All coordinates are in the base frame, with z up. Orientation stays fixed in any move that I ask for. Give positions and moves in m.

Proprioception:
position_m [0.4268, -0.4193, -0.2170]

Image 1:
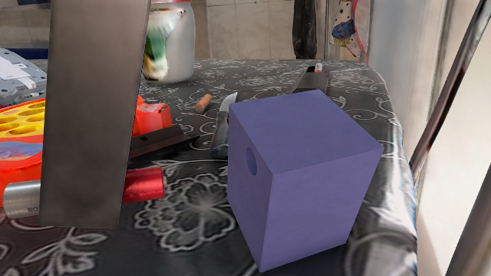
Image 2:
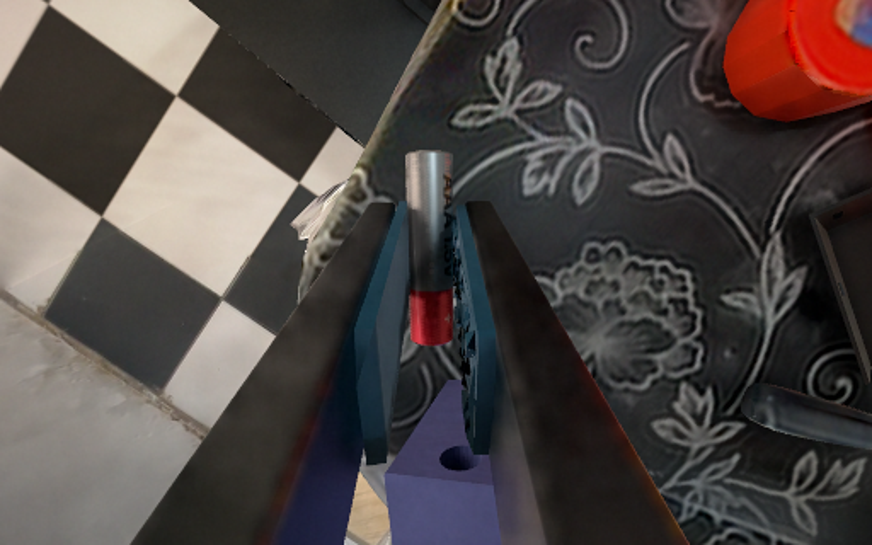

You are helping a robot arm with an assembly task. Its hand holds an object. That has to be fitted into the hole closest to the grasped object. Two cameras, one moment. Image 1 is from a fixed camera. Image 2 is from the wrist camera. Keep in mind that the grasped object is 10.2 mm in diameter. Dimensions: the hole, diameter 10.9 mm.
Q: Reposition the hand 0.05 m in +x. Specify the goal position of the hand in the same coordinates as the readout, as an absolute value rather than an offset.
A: [0.4768, -0.4193, -0.2170]
